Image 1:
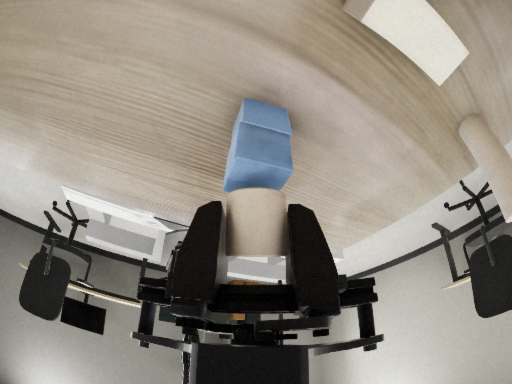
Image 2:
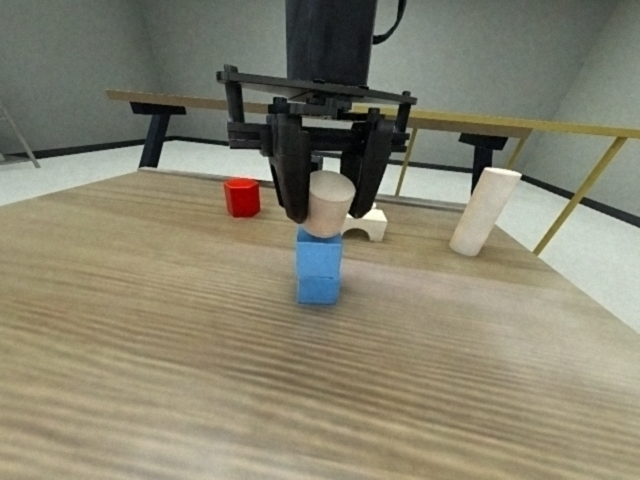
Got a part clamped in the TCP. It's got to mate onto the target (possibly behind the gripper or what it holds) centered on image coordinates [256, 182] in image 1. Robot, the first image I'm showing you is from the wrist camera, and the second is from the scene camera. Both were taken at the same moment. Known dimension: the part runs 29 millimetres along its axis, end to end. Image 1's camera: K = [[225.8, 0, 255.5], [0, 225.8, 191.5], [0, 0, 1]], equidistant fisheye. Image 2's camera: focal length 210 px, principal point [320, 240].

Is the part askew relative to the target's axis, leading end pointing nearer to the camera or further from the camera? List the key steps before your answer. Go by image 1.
If it were straight, the part would be seen about 56° from end-on
It's seen about 75° from end-on
Its rear end leans 75 - 56 = 19° further from the camera, so its leading end points nearer to the camera
Answer: Nearer
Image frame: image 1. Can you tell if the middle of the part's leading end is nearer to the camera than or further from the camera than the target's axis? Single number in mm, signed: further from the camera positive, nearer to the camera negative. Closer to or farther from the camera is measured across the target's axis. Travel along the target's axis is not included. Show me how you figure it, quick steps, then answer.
Image 1: leading end at [256, 195], target at [256, 182]
Image 2: leading end at [320, 221], target at [319, 231]
Let g be the gap along the axis, d the offset away from image 1's camera, and s the offset to the right in image 1
s ≈ 0.3 mm
In image 1 it looks 6.1 mm out along the axis: 0.8 g + 0.6 d = 6.1
In image 2 it looks 6.6 mm out along the axis: 0.87 g - 0.46 d + 0.17 s = 6.6
Solving: g = 7.6 mm, d = 0.1 mm
Answer: 0.1
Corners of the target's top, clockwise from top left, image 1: [234, 158], [294, 172], [272, 202], [221, 192]
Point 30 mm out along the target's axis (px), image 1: [255, 238]
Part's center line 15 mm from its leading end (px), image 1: [256, 226]
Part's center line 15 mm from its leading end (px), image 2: [325, 204]
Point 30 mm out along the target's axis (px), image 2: [323, 188]
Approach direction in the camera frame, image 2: [-0.08, 0.85, 0.52]
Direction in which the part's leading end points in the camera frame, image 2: [-0.18, 0.64, 0.75]
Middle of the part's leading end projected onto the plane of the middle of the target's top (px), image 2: [320, 231]
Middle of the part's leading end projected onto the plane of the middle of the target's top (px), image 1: [256, 183]
